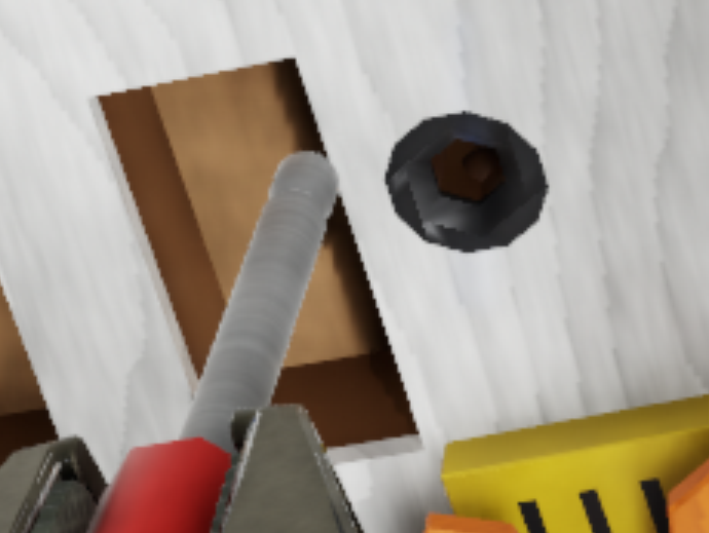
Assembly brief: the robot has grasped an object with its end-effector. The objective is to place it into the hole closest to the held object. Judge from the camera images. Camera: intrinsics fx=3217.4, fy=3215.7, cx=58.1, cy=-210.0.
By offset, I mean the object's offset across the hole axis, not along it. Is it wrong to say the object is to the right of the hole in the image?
Yes

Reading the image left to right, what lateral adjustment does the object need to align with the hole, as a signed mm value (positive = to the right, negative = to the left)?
+10 mm

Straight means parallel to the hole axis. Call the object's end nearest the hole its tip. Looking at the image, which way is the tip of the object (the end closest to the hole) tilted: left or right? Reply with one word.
right

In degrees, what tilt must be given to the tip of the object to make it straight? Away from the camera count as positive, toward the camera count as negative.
-3°

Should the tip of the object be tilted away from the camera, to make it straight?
No

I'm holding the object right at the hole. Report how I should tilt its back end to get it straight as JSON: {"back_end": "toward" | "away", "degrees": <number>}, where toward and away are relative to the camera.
{"back_end": "away", "degrees": 3}

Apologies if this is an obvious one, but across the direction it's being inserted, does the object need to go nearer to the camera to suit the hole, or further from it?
further

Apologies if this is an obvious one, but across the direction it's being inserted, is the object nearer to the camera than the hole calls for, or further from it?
nearer

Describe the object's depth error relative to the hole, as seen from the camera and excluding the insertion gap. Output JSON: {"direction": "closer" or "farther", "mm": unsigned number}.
{"direction": "closer", "mm": 1}
